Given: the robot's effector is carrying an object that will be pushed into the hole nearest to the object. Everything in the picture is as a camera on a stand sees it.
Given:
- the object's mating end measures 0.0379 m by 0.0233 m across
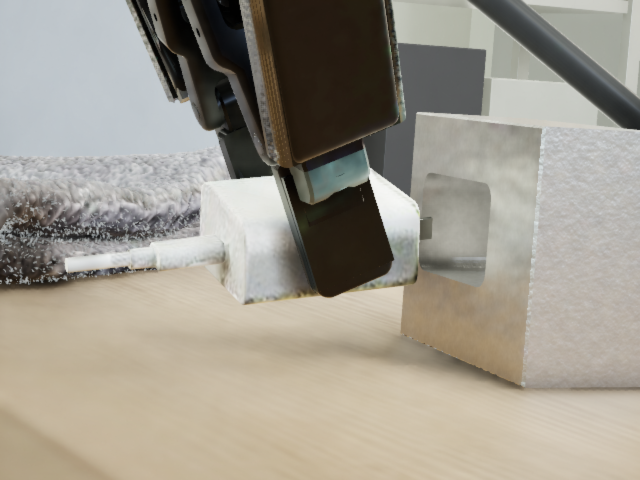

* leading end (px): (421, 220)
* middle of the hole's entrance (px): (453, 228)
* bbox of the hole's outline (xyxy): [417, 171, 492, 290]
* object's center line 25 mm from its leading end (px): (335, 229)
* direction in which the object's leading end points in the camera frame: [0.94, -0.10, 0.33]
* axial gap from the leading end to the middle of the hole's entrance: 4.9 mm
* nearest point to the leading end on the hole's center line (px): (436, 227)
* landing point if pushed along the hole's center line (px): (438, 220)

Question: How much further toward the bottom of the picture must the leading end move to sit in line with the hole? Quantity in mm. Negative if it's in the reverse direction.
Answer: 1.8

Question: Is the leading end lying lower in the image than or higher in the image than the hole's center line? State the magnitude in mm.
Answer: higher, 1.8 mm

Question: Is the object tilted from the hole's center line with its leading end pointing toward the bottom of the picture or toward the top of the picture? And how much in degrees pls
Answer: up, 8°

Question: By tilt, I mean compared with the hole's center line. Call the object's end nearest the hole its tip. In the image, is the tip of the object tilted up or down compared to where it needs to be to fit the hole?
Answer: up

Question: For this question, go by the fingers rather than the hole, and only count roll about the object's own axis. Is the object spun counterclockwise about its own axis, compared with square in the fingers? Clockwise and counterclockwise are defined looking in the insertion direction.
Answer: no

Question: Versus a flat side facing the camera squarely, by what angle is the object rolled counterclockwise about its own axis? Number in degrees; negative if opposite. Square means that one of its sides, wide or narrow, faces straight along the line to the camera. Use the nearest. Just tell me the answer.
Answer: -21

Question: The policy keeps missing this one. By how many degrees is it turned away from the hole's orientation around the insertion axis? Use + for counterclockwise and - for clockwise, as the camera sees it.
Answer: -12°

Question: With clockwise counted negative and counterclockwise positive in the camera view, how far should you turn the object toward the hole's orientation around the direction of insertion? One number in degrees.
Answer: +12°

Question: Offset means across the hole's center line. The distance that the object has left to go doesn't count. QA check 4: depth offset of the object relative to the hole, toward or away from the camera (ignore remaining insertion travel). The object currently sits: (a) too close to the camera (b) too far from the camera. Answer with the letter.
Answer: b

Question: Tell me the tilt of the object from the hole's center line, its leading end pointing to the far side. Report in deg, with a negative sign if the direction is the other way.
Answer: -1
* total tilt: 8°
